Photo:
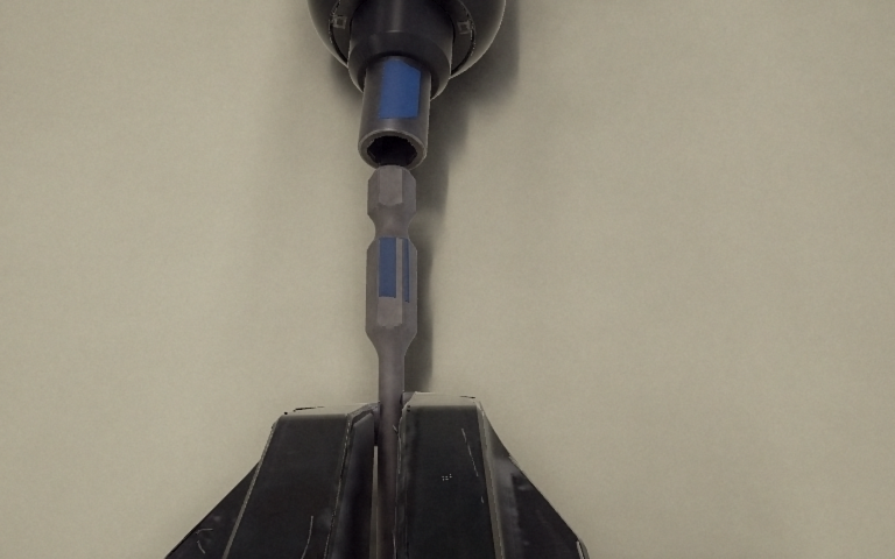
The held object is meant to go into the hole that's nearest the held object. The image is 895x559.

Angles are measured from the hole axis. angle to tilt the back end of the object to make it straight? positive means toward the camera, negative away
+5°
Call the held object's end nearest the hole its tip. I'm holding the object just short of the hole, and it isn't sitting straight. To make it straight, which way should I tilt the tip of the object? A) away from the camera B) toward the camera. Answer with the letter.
A
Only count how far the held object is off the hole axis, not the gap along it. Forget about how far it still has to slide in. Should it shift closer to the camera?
Yes
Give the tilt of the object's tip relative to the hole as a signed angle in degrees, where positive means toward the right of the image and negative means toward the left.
-4°
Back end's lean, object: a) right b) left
a
